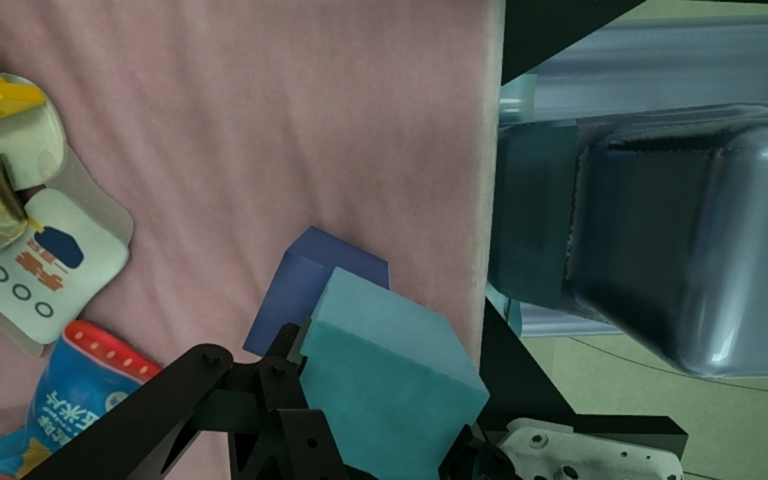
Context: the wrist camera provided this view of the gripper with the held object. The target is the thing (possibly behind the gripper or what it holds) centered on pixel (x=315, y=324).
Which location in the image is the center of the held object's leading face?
(365, 343)
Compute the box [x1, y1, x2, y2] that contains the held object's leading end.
[284, 265, 446, 413]
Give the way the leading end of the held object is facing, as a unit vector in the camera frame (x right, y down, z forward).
[-0.05, -0.18, 0.98]
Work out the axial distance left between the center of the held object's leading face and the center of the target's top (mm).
6.3
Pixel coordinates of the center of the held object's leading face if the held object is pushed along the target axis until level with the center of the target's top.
(365, 337)
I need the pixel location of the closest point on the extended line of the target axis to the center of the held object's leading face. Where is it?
(312, 329)
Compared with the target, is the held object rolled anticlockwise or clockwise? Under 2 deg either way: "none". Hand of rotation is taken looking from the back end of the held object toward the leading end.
none
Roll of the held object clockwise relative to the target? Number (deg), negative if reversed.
+0.1
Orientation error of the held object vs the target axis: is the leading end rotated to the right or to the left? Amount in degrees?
1.2 deg left
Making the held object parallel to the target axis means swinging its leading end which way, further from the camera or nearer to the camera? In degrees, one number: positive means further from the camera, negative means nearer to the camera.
-4.4
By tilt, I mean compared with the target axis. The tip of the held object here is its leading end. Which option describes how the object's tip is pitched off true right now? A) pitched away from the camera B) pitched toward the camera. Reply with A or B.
A
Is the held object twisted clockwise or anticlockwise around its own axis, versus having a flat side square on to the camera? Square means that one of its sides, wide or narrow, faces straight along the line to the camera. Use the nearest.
clockwise
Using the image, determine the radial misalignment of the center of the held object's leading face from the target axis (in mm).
31.5
